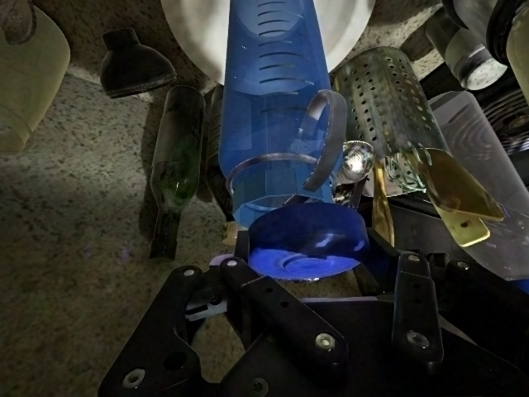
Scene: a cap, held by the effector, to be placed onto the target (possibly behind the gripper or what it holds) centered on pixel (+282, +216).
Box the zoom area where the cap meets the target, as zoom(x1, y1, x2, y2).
zoom(190, 80, 420, 310)
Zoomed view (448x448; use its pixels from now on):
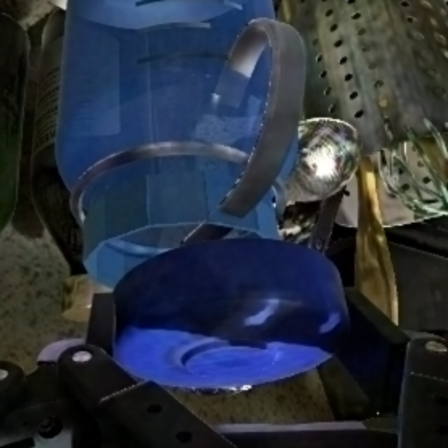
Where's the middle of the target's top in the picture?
(180, 266)
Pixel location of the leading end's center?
(223, 295)
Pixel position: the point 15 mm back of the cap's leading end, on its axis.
(229, 338)
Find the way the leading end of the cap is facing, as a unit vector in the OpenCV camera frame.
[-0.03, -0.82, 0.57]
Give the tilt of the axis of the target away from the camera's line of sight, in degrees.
67.9
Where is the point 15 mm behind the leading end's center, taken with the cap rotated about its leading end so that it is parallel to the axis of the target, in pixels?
(228, 340)
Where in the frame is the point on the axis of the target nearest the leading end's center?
(183, 298)
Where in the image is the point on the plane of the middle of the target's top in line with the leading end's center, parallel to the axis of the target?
(220, 262)
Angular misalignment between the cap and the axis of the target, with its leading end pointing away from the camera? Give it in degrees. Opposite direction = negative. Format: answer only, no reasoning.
8.5
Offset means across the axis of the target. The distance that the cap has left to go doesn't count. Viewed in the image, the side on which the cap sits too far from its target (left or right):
Right
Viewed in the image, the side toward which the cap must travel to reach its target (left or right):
Left
